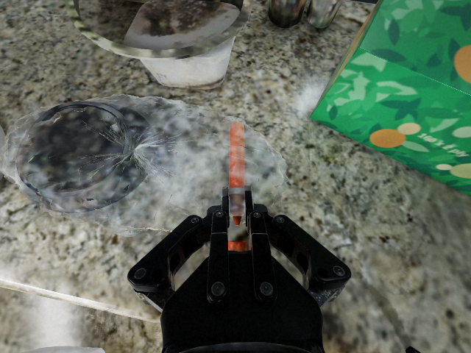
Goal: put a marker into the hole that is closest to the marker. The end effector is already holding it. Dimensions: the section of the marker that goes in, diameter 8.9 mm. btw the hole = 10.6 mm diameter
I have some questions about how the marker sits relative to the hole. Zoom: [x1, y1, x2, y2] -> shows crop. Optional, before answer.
[210, 190, 310, 290]
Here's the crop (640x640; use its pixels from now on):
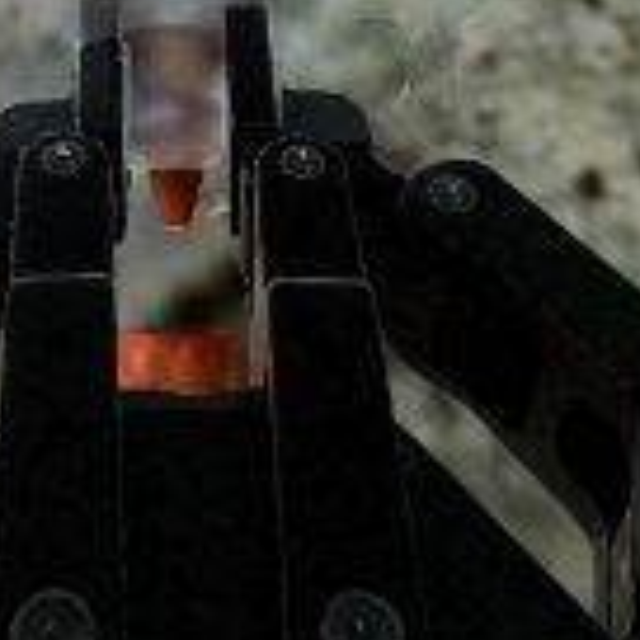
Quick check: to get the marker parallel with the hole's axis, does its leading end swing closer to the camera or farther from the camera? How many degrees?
5° farther
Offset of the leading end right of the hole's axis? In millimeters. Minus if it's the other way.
-0.2
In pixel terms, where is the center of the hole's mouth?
(175, 331)
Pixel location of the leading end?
(175, 229)
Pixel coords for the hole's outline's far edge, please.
(175, 328)
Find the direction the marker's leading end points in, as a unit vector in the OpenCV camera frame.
[0.00, 0.94, -0.34]
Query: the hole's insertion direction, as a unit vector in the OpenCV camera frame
[-0.01, 0.96, -0.27]
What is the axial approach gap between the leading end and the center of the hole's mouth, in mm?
15.2
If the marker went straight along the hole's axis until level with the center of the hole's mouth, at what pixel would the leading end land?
(174, 335)
